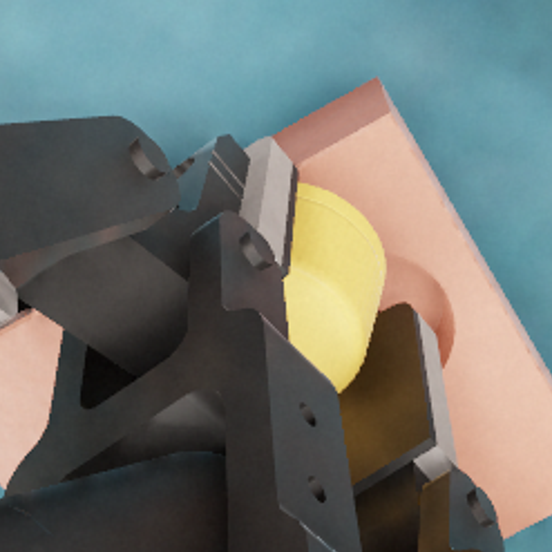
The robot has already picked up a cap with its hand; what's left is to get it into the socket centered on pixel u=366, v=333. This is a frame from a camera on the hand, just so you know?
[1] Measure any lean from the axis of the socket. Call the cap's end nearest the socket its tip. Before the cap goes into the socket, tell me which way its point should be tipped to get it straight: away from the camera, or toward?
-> Away
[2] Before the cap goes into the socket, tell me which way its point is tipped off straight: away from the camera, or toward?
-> Toward
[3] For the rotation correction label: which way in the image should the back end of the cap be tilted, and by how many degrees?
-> Right, 14.9°
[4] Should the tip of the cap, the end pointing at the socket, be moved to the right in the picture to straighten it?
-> No
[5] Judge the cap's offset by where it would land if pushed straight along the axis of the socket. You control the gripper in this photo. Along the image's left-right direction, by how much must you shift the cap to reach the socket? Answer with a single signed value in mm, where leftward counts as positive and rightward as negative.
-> -10.6 mm
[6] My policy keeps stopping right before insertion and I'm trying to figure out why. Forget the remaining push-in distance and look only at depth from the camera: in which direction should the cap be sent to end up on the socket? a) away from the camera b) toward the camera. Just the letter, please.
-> a
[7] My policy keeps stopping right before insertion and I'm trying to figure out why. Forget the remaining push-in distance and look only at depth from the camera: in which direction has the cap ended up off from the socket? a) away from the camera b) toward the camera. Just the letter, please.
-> b
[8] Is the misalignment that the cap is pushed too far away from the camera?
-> No
